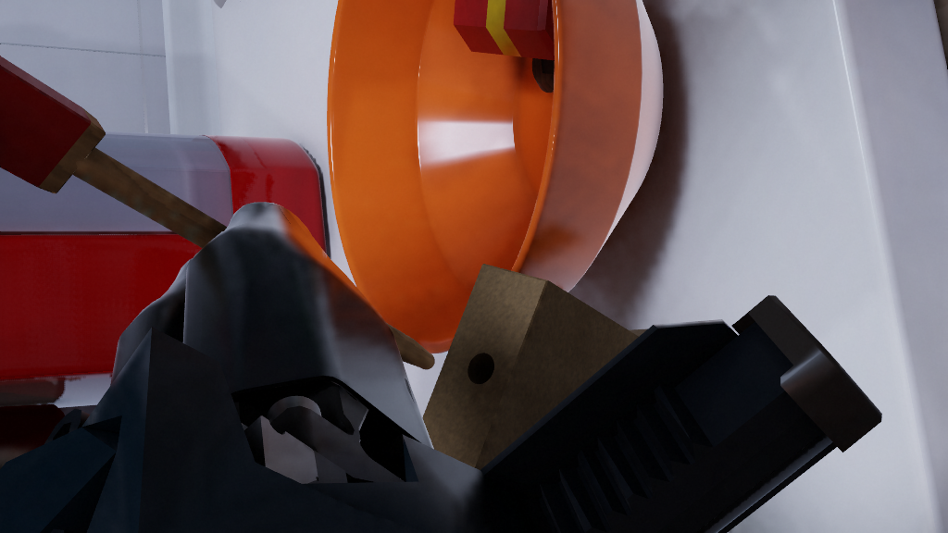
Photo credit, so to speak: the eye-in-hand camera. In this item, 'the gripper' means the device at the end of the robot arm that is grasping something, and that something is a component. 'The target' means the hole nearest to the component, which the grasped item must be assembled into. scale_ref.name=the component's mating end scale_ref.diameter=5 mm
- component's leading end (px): (431, 363)
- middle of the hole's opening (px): (480, 368)
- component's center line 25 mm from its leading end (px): (355, 319)
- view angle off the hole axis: 38°
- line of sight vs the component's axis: 42°
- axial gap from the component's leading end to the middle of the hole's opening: 17.1 mm
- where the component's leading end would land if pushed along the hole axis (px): (478, 384)
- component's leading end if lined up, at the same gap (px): (434, 347)
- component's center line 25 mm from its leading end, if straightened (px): (351, 329)
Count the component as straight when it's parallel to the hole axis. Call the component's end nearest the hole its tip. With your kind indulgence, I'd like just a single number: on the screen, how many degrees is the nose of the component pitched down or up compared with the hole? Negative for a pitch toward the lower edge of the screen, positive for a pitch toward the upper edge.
-5°
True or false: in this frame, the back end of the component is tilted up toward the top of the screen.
True
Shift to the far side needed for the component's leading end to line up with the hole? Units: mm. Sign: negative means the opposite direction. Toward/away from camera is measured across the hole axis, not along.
1.0
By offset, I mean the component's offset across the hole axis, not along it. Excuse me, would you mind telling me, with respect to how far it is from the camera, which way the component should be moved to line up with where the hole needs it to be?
Farther from the camera
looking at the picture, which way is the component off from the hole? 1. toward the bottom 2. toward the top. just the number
1
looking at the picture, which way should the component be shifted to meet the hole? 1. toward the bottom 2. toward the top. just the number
2
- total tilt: 5°
